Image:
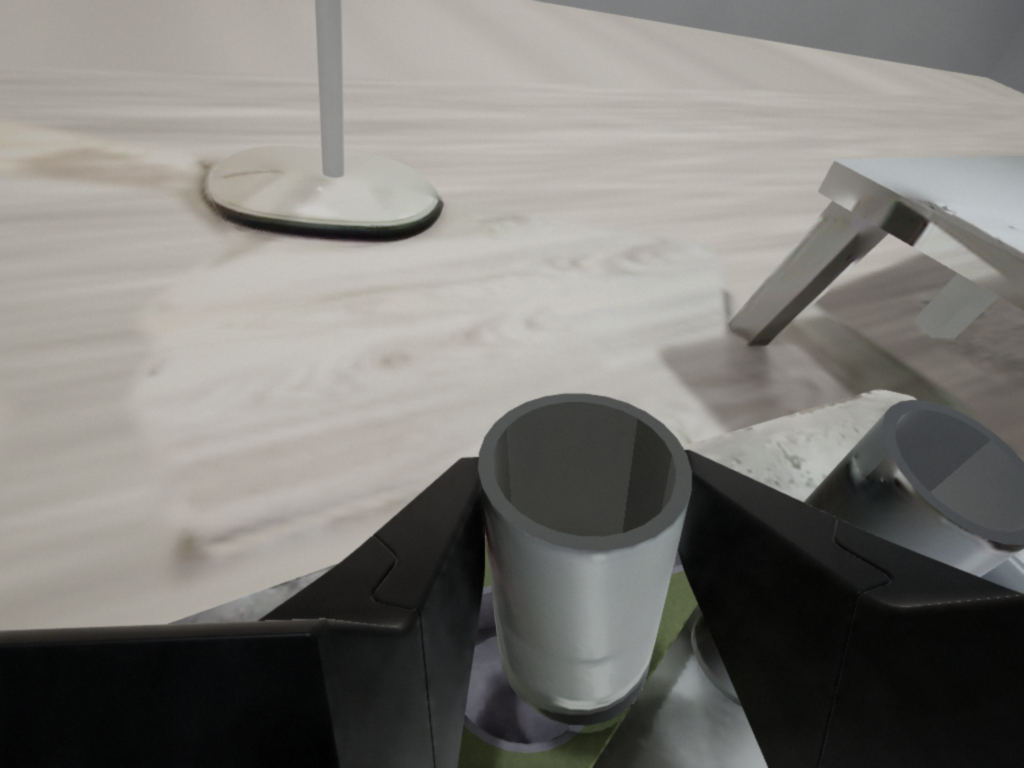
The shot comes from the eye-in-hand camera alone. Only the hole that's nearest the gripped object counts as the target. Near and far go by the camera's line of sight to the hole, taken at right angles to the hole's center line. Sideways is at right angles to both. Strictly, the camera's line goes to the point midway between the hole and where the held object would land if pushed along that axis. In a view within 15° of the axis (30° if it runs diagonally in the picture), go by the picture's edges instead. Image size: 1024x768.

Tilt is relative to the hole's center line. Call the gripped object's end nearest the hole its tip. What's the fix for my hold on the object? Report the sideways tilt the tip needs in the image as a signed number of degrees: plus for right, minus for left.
-11.6°
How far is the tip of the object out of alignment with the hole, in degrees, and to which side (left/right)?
11.6 degrees, right
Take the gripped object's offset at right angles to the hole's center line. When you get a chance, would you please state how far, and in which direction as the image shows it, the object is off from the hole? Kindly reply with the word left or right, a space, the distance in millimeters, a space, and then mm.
right 10 mm
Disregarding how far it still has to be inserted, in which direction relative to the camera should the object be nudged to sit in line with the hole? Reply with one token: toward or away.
toward
